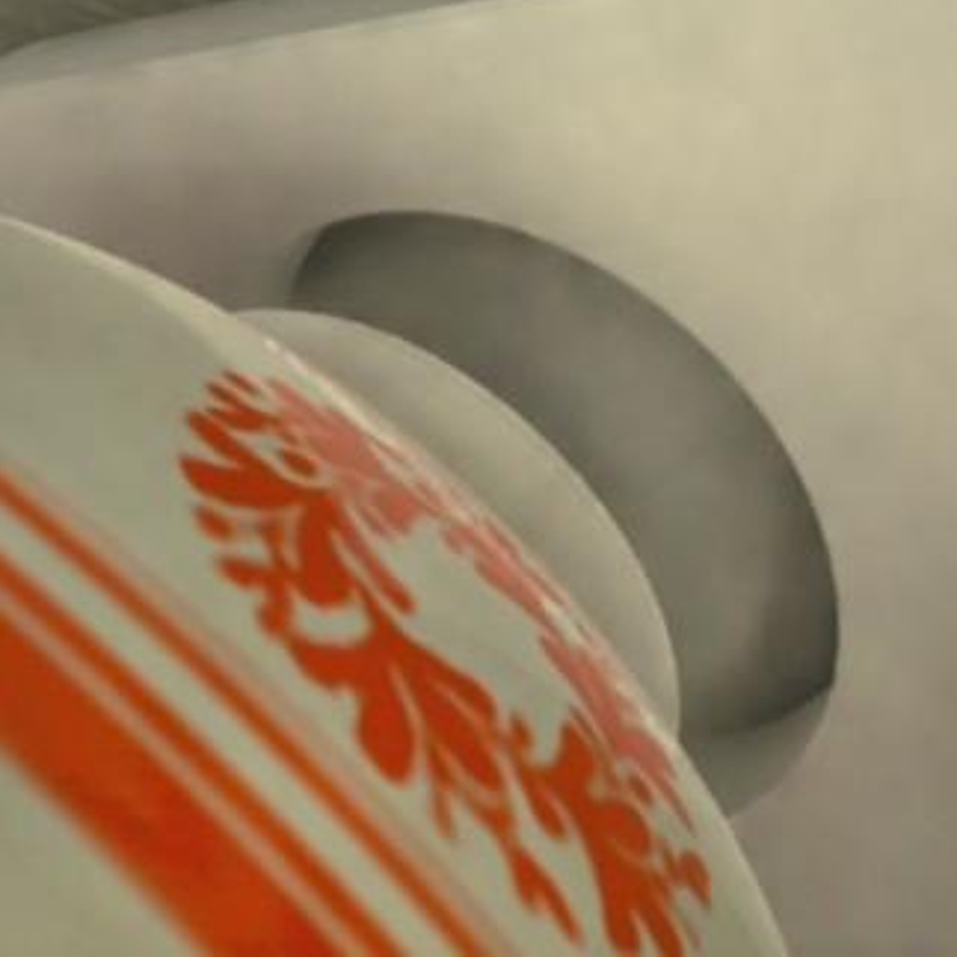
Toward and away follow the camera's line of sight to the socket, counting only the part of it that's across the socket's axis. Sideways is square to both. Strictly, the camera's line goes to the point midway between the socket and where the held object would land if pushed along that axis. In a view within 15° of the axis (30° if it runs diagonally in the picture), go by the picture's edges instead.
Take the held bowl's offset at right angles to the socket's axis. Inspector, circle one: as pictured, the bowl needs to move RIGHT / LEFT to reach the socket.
Right
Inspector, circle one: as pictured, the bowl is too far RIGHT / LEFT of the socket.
Left
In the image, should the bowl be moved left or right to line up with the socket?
Right
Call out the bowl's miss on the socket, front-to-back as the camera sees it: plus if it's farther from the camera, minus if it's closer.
+5.9 mm
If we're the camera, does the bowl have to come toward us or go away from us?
toward us
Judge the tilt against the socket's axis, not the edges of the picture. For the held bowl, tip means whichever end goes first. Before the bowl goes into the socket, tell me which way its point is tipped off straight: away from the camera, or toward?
Toward
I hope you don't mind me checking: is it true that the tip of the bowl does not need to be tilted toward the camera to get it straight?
Yes
